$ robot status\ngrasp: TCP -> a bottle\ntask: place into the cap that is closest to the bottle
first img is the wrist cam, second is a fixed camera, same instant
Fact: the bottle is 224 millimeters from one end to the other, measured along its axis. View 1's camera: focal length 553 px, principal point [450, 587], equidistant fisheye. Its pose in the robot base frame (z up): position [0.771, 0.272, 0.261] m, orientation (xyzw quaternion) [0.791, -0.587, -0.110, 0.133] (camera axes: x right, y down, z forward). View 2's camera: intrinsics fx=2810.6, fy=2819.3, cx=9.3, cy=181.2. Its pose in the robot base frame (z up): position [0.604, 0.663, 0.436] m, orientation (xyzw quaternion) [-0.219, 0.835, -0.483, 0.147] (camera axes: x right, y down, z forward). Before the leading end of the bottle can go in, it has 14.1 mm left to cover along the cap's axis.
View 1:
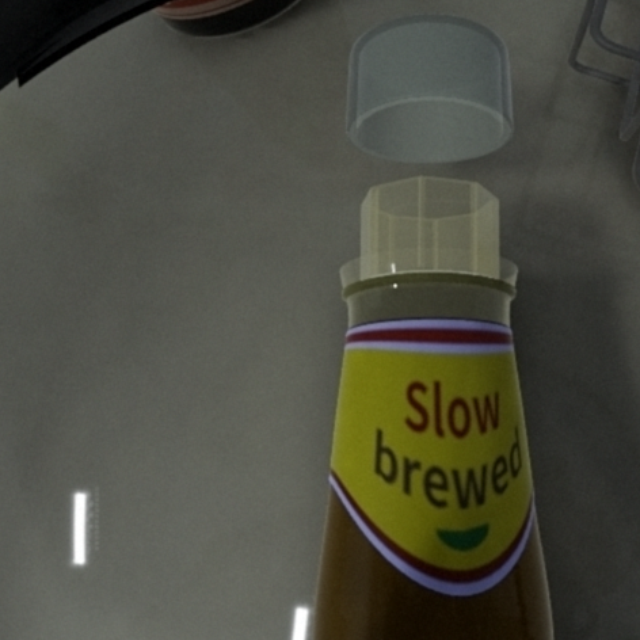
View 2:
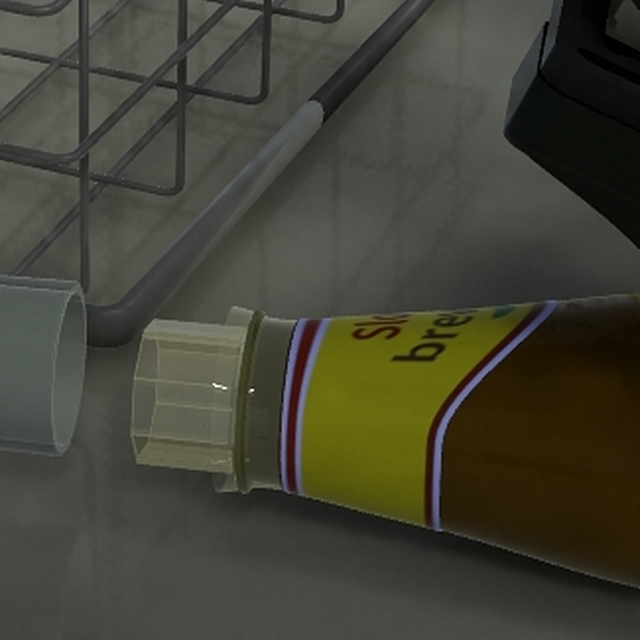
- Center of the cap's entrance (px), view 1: [429, 133]
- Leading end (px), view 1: [429, 200]
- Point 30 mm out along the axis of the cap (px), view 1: [431, 272]
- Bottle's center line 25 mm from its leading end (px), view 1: [429, 320]
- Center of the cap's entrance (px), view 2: [69, 368]
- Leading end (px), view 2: [145, 390]
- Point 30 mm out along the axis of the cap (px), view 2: [232, 385]
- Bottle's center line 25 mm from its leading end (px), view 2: [282, 403]
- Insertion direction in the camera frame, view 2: [-0.97, -0.08, 0.21]
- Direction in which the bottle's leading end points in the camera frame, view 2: [-0.97, -0.08, 0.23]
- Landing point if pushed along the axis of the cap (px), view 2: [69, 383]
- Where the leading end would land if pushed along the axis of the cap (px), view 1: [428, 139]
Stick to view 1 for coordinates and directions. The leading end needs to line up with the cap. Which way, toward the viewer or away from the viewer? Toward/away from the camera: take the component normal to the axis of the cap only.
Toward
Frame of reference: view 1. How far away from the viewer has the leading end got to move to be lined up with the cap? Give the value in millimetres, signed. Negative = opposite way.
-2.9
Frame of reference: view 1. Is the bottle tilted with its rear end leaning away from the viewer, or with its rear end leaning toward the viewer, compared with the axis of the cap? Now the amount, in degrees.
Toward, 1°
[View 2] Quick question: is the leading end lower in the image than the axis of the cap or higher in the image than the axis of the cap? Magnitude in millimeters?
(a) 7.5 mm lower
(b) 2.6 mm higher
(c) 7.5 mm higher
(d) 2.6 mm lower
d
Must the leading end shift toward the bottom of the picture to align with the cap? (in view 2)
No
